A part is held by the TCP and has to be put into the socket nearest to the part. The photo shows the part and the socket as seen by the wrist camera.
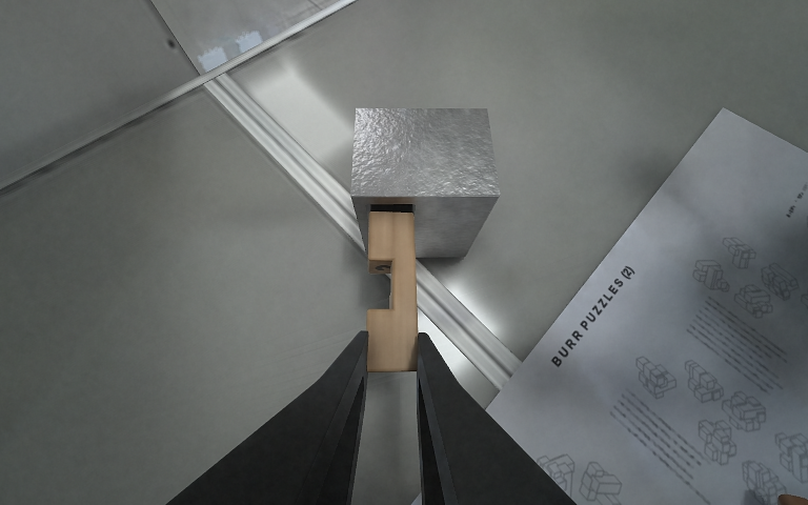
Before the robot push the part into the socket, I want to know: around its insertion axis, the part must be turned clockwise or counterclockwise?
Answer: Counterclockwise

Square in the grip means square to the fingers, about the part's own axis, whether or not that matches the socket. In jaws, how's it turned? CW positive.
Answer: +6°
